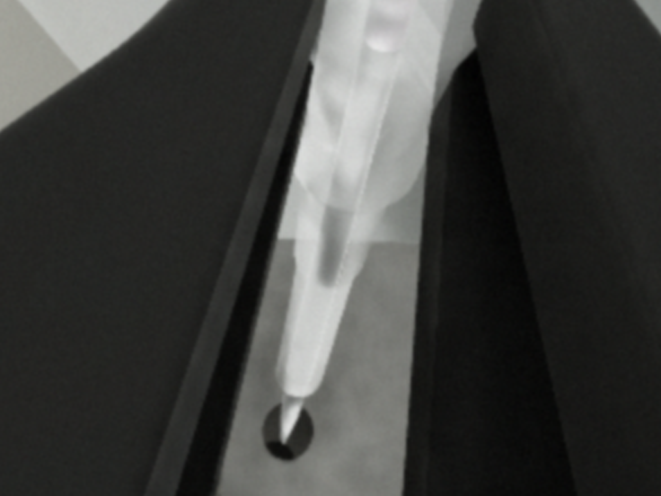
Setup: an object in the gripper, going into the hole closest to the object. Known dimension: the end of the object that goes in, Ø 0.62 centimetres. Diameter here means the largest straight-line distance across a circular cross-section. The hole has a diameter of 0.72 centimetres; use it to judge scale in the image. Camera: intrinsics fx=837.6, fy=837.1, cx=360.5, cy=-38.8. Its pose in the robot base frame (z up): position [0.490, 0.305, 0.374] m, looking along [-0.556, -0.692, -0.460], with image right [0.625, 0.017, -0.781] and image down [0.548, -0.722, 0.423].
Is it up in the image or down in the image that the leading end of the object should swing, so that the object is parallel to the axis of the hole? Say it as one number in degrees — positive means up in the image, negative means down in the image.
13
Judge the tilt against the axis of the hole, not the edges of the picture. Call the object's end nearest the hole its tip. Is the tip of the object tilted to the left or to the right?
The tip is tilted to the left.
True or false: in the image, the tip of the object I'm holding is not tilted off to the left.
False
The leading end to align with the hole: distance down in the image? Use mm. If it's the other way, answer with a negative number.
0.0
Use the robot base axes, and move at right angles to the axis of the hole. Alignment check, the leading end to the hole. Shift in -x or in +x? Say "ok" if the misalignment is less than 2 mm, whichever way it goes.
ok
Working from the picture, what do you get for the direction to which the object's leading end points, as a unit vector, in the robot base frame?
[-0.03, -0.99, 0.16]
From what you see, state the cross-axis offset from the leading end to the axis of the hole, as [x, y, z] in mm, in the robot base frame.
[0.3, -0.1, -0.4]
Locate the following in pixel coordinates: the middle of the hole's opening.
(287, 430)
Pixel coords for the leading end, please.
(285, 427)
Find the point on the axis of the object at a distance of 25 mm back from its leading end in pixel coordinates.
(306, 341)
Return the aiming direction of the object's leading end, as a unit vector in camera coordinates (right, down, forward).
[-0.16, 0.76, 0.62]
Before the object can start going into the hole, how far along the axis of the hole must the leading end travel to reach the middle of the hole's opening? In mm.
Unclear from nearly end-on: probably 0 to 5 mm. A look from the side would help.
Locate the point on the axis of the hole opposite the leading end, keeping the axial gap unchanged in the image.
(289, 428)
